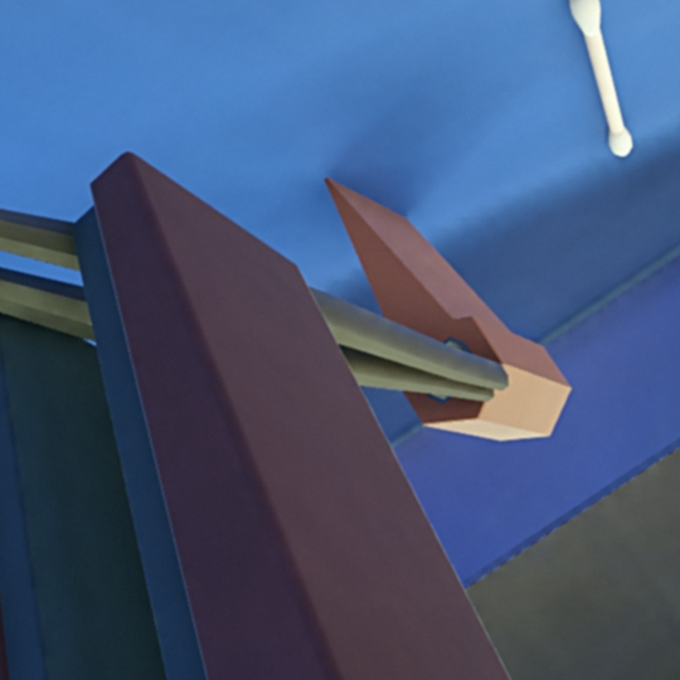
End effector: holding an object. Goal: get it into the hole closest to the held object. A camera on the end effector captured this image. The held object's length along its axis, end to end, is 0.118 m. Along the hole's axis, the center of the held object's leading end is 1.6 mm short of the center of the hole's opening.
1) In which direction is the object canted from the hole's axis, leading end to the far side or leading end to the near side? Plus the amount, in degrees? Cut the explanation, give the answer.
Far side, 1°
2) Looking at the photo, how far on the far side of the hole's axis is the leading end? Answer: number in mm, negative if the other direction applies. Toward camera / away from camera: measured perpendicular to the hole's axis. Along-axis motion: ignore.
-8.2
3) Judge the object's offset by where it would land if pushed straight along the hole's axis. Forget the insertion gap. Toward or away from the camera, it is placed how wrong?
Too much toward the camera
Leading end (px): [490, 381]
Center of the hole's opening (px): [446, 370]
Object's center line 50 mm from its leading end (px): [331, 342]
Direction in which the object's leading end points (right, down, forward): [0.42, 0.12, 0.90]
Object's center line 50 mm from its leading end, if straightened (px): [329, 331]
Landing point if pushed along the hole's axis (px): [493, 382]
